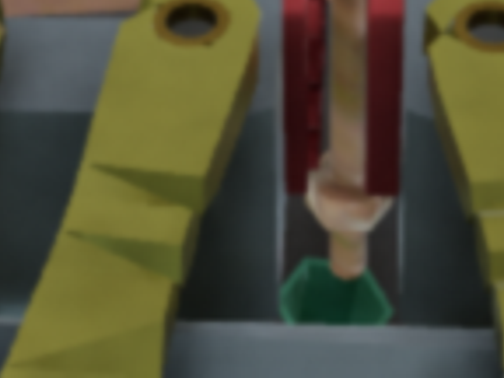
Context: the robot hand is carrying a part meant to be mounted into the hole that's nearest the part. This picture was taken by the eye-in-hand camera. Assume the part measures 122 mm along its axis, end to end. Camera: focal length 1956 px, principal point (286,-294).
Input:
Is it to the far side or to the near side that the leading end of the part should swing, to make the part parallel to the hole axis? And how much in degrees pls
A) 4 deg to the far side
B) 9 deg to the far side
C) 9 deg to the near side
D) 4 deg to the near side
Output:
B

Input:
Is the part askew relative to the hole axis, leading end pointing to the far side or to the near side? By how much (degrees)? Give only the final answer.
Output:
Near side, 9 deg

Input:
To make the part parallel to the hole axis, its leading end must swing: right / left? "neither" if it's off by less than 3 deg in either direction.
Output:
Left

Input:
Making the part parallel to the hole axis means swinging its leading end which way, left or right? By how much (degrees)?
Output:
Left, 8 deg

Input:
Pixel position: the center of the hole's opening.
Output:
(333,305)

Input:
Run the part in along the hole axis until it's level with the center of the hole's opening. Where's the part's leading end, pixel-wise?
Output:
(334,337)

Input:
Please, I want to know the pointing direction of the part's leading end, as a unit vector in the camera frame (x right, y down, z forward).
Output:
[0.01, 0.88, 0.47]

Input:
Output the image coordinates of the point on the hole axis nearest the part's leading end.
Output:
(347,233)

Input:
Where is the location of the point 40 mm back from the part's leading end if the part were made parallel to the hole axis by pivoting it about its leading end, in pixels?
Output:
(390,53)

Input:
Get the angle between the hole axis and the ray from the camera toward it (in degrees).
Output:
35 deg

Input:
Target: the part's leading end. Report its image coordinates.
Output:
(348,265)

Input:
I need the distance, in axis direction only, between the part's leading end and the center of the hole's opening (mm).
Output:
15.5 mm

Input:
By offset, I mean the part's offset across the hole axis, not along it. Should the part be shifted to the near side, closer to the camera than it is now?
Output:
No

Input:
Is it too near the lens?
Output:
Yes
